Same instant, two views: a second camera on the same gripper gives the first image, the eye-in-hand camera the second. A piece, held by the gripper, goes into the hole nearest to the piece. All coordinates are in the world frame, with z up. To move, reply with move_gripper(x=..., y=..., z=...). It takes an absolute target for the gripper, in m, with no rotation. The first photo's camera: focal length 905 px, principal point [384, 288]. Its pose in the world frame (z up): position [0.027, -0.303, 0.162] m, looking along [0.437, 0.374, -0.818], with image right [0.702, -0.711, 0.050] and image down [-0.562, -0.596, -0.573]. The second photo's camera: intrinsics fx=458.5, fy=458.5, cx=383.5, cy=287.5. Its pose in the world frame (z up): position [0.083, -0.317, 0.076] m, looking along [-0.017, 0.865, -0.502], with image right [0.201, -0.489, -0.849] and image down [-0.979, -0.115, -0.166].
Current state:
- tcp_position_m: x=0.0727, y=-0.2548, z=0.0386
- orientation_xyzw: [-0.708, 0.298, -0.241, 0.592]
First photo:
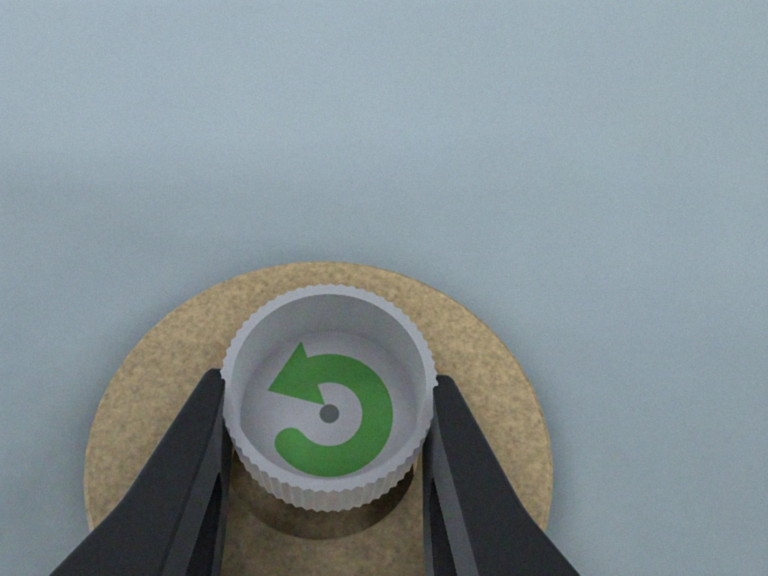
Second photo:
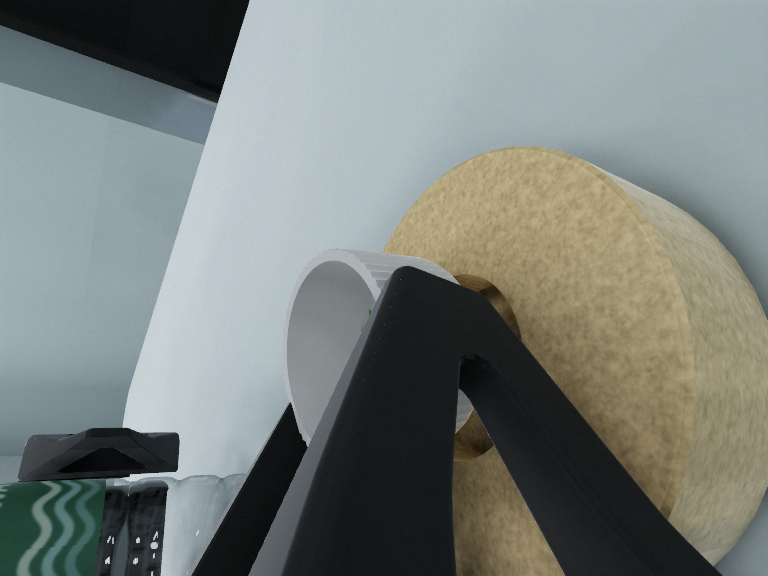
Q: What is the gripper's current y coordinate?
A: -0.2548 m
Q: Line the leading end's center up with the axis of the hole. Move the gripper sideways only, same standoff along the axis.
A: move_gripper(x=0.0711, y=-0.2548, z=0.0386)
